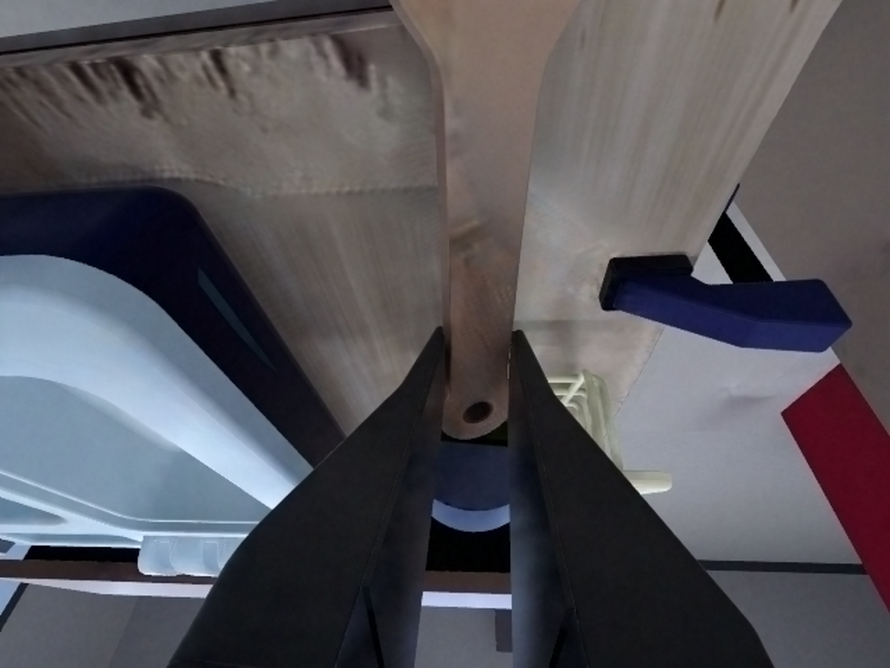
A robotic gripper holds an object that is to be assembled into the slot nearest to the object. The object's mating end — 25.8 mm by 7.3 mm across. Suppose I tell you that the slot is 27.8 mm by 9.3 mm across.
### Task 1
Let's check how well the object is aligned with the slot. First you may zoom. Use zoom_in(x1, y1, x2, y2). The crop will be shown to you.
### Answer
zoom_in(320, 160, 740, 580)
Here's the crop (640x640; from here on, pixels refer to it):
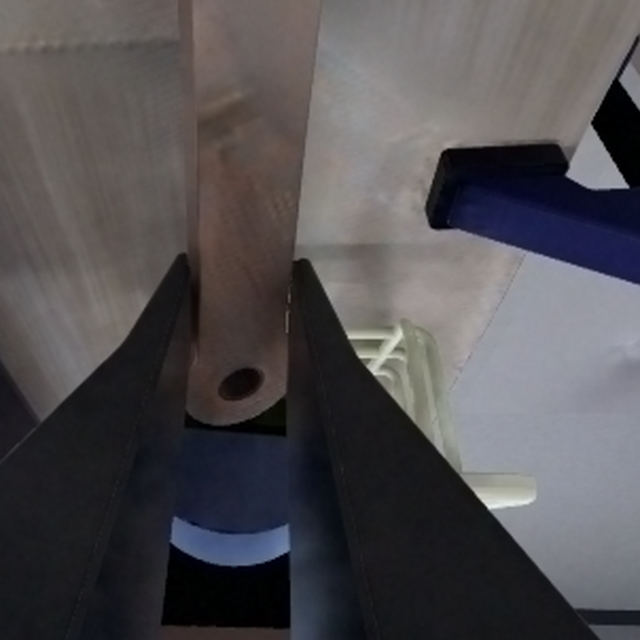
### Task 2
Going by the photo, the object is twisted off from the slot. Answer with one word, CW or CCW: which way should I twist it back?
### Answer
CW
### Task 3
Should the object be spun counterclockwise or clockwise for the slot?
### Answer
Clockwise
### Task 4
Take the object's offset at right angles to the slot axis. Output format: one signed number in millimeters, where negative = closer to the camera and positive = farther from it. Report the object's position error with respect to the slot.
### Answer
-2.8
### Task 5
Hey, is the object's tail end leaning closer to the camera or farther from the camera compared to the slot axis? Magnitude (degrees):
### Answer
12° farther
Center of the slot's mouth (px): [234, 412]
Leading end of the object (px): [234, 410]
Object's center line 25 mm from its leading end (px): [237, 331]
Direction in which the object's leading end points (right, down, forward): [0.02, 0.78, 0.63]
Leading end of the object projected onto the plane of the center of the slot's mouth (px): [233, 424]
